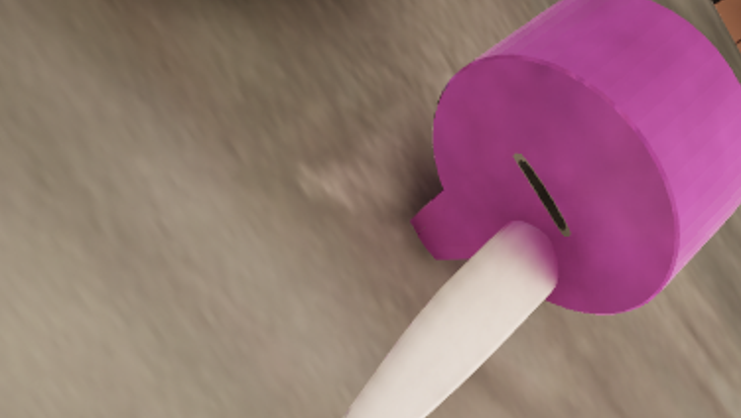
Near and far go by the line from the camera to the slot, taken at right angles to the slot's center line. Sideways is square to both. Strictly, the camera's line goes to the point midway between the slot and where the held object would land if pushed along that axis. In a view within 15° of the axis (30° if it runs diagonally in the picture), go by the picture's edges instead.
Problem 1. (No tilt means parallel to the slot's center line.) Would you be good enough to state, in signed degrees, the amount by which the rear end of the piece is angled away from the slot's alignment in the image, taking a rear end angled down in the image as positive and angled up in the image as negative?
+4°
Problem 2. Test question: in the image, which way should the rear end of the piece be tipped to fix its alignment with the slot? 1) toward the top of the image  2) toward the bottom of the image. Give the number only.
1
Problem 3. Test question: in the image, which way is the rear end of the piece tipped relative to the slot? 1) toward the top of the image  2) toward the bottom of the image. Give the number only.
2
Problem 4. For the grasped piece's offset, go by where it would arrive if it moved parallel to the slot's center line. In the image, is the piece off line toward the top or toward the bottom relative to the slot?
Toward the bottom
